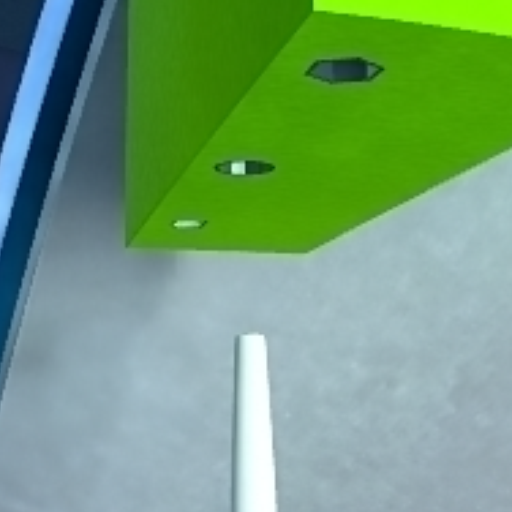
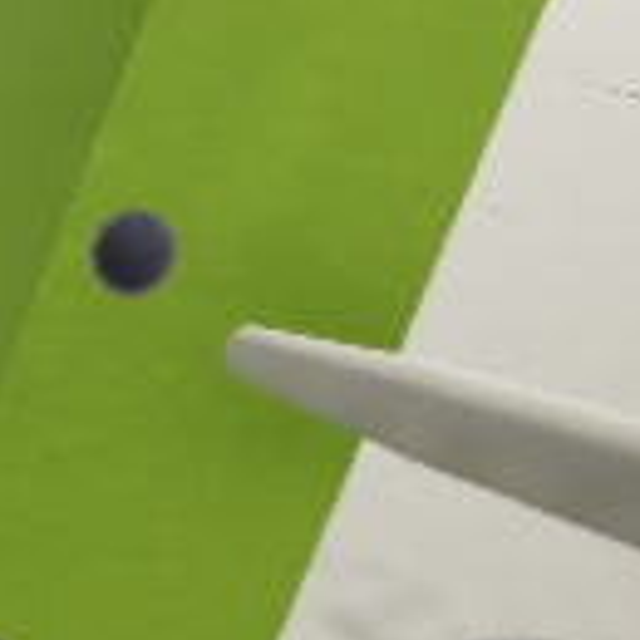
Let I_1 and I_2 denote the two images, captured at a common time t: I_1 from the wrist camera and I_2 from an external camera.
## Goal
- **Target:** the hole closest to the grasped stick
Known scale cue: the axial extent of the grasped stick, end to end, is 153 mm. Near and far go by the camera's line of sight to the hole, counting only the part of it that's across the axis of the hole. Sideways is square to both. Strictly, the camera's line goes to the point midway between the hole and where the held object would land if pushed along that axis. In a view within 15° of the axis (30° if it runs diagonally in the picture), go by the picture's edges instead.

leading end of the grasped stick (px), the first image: (249, 333)
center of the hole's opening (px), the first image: (244, 168)
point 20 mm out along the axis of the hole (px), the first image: (245, 353)
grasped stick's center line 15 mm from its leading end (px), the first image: (252, 471)
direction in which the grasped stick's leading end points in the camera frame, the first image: [-0.02, -1.00, 0.02]
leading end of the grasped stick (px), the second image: (245, 352)
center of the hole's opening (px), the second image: (133, 253)
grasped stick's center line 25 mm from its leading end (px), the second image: (541, 450)
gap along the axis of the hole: 17.6 mm
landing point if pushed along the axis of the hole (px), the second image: (132, 297)
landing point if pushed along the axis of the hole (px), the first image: (249, 175)
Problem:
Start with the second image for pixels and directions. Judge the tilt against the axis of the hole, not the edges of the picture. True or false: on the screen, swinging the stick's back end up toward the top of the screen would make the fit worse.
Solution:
True
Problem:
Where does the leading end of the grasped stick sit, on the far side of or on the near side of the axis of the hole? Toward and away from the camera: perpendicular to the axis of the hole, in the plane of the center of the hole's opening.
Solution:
far side
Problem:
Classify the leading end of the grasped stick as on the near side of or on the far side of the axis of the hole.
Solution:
far side
